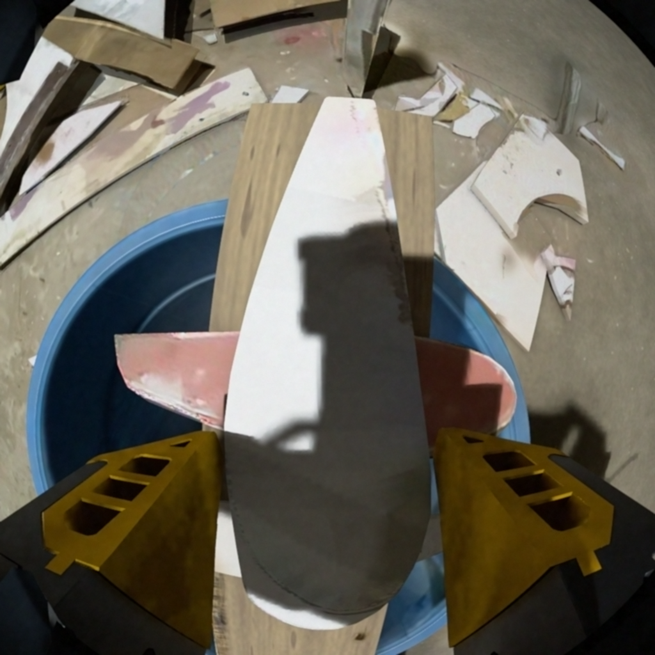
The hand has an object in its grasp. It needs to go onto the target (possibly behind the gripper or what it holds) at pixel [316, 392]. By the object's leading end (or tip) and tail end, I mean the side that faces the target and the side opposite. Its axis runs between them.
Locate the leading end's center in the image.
(333, 433)
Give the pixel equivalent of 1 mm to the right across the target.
2.4
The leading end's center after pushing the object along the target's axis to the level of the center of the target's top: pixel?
(326, 405)
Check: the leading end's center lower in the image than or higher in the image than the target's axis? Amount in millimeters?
5.6 mm lower
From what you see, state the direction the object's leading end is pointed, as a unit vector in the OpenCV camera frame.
[0.01, -0.10, 0.99]
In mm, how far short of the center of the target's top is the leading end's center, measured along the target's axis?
Can't tell exactly from nearly end-on: roughly 44 to 59 mm. A side view would settle it.
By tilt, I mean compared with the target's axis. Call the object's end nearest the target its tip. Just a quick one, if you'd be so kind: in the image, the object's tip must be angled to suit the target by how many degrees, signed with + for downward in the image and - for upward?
+9°
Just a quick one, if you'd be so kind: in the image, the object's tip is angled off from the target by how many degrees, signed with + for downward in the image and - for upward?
-9°
